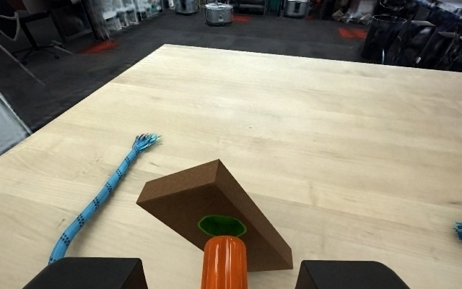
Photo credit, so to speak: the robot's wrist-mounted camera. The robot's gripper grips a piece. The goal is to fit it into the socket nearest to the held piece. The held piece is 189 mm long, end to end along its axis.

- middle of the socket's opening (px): (221, 227)
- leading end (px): (225, 240)
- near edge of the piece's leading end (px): (226, 233)
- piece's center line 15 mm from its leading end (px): (224, 263)
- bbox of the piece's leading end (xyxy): [208, 233, 242, 247]
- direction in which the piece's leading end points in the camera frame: [0.01, -0.69, 0.72]
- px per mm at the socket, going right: 1.3
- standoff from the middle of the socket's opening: 9.6 mm
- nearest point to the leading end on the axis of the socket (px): (220, 240)
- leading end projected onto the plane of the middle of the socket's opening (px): (227, 228)

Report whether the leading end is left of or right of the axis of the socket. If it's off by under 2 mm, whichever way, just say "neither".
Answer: right

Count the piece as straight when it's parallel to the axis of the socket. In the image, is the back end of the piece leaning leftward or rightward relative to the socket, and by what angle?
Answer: Rightward, 6°

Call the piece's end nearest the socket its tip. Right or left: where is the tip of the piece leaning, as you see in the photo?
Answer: left
